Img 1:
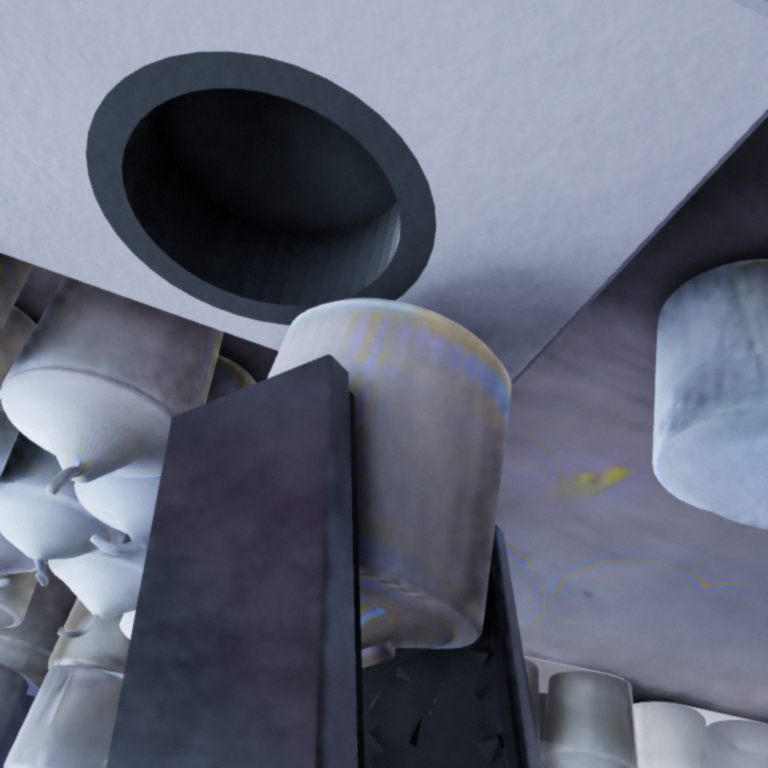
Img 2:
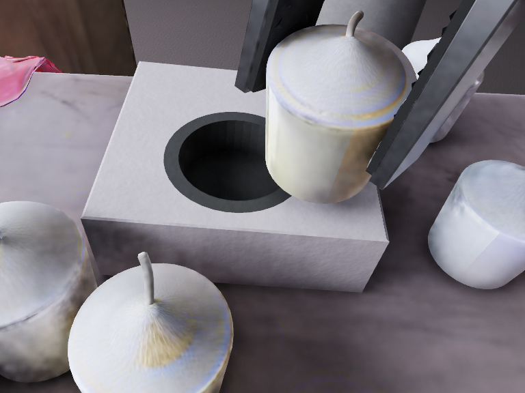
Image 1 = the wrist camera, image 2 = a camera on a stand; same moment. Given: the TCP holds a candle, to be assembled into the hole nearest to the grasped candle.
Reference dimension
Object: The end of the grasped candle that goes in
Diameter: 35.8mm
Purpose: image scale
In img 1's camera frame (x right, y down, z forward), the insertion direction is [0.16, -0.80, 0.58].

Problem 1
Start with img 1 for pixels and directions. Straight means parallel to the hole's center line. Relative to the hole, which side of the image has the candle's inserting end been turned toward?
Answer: Right

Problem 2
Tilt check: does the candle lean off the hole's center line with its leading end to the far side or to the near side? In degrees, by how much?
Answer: near side, 8°

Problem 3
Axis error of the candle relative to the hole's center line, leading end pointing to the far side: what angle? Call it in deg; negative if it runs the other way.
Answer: -8

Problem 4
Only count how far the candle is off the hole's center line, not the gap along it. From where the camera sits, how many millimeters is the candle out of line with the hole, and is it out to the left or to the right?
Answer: 24.9 mm, to the right

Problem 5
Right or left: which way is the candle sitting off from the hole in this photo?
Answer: right

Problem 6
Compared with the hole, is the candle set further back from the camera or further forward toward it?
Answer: Further back
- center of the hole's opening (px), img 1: [261, 211]
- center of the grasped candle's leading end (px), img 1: [400, 358]
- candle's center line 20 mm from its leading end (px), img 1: [364, 479]
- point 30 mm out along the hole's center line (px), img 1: [201, 380]
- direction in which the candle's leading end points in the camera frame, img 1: [0.26, -0.85, 0.46]
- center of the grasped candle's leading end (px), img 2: [318, 161]
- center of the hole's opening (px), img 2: [236, 157]
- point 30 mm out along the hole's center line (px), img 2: [241, 84]
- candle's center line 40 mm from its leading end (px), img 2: [341, 64]
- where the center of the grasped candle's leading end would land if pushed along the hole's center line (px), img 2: [312, 181]
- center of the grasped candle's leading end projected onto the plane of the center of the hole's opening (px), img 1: [409, 310]

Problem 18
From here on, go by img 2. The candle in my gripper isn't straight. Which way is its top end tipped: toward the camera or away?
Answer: Toward the camera.

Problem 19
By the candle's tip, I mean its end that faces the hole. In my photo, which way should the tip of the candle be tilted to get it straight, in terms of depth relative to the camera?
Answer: Toward the camera
